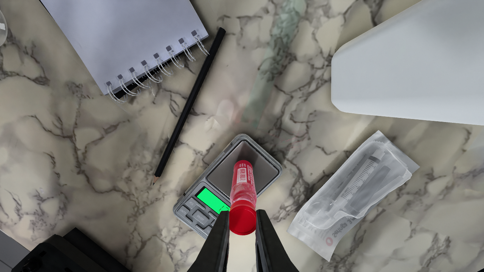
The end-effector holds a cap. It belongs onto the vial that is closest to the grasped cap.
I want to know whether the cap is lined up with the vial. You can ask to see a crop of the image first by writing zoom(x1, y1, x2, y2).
zoom(210, 160, 310, 260)
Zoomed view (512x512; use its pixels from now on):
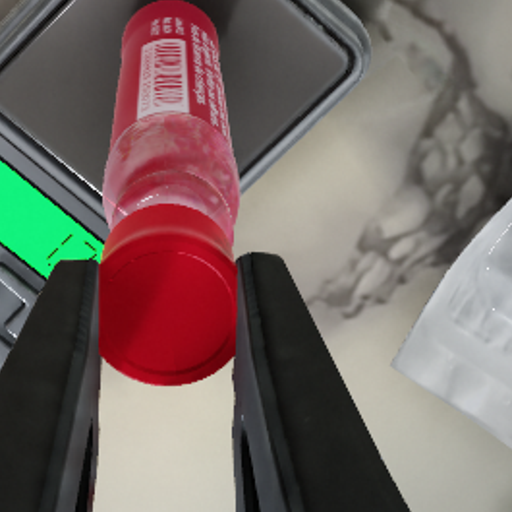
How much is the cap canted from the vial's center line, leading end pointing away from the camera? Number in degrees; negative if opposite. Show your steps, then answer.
If it were straight, the cap would be seen about 37° from end-on
It's seen about 34° from end-on
Its tail end leans 37 - 34 = 3° toward the camera, so its leading end points away from the camera
Answer: 3
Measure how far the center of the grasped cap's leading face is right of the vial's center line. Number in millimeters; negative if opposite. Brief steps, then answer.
Leading end at (167, 264), vial at (171, 241)
Gap along the axis ≈ 3.9 mm
Pushed straight on, it lands at (167, 243)
Its miss has a component of 4.4 px left
Scale that way ≈ 8.0 px/mm
Offset = 4.4 / 8.0 = 0.6 mm
Answer: -0.6
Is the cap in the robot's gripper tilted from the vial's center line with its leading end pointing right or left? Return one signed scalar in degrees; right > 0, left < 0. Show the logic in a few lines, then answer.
Leading end at (167, 264)
10 mm back along its center line: (167, 320)
If it were straight, that would be at (167, 325)
The difference has a component of 0.0 px left
At about 9.21 px/mm, that's 0.0 / 9.21 = 0.0 mm
Its tail end leans asin(0.0 / 10) = 0° that way
Answer: 0
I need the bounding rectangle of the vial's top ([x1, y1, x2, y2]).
[109, 185, 233, 296]
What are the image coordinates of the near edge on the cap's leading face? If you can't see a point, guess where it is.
(167, 201)
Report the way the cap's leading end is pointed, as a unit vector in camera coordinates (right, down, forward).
[0.00, -0.15, 0.99]
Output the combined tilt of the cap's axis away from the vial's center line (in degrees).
4 degrees
